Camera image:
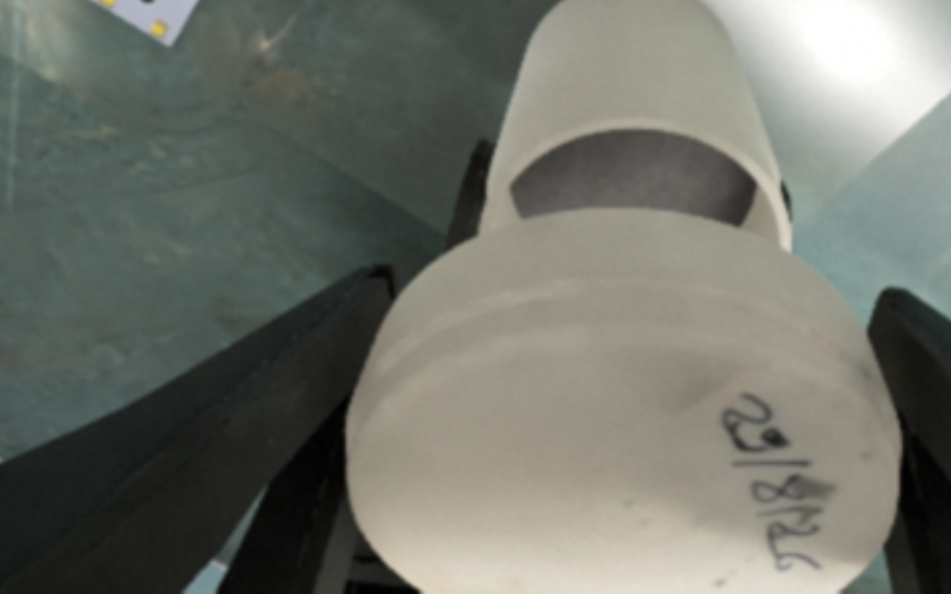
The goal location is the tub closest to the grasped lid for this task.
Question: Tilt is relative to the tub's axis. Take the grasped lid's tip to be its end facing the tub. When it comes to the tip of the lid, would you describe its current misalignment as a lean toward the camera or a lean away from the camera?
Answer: Toward
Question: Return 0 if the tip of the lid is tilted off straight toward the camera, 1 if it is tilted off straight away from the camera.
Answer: 0
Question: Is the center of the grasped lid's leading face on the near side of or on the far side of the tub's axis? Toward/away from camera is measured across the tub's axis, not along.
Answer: Near side
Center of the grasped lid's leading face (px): (621, 391)
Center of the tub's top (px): (634, 254)
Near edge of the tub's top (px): (633, 116)
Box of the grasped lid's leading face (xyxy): [376, 203, 872, 527]
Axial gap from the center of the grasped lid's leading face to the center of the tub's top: 31.9 mm
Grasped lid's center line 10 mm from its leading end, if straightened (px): (621, 464)
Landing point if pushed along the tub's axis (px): (621, 232)
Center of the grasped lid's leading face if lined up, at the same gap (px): (638, 416)
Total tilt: 4.8°
